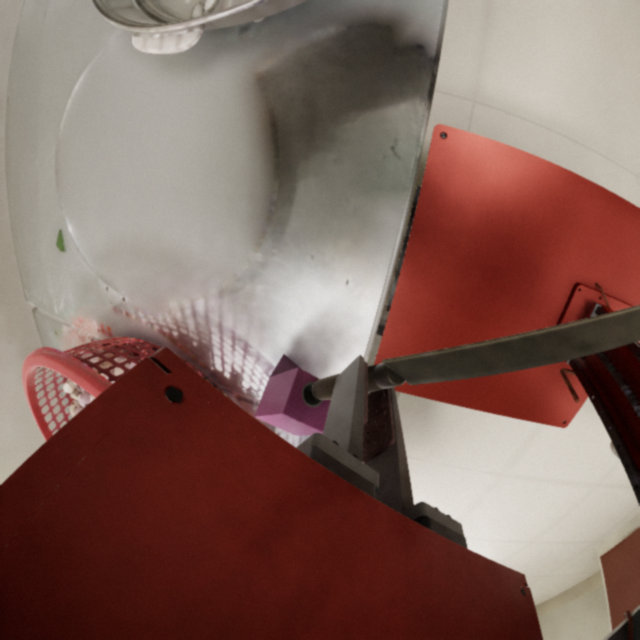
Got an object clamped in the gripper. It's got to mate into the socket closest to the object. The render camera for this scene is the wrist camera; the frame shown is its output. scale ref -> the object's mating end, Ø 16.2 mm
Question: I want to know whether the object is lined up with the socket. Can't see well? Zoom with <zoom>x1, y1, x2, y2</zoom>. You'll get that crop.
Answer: <zoom>280, 330, 380, 430</zoom>
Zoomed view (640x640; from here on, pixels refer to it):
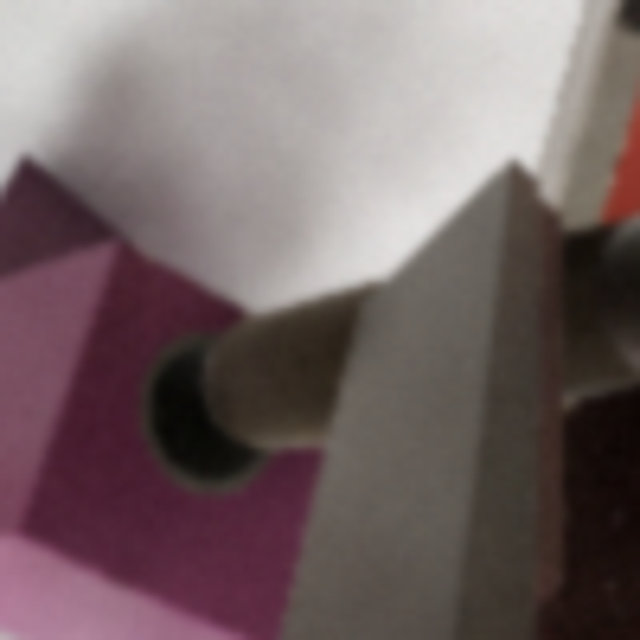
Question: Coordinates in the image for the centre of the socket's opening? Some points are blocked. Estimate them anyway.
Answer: (210,413)
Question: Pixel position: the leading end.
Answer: (257,384)
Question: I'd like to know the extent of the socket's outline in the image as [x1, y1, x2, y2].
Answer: [150, 344, 267, 482]
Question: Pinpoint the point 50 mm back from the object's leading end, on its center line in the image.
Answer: (463,339)
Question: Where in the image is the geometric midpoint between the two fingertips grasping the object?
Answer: (545,326)
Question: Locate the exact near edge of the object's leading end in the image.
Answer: (200,396)
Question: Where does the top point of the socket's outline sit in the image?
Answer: (195,344)
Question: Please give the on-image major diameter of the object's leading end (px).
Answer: 123 px
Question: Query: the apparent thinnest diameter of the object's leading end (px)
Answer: 112 px
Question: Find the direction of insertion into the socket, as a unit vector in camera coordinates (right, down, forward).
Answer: [-0.56, 0.30, 0.77]
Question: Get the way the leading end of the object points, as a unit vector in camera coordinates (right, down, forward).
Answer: [-0.40, 0.28, 0.87]
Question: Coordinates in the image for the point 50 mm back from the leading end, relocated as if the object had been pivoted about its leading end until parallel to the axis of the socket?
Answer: (539,319)
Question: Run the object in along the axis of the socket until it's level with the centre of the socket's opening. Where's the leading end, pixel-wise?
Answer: (212,394)
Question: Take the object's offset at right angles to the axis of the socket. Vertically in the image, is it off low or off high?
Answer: High
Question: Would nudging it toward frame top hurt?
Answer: Yes
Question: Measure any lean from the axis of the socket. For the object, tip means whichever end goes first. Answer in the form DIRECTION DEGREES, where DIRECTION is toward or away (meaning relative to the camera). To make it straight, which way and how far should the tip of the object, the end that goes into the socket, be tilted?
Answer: toward 11
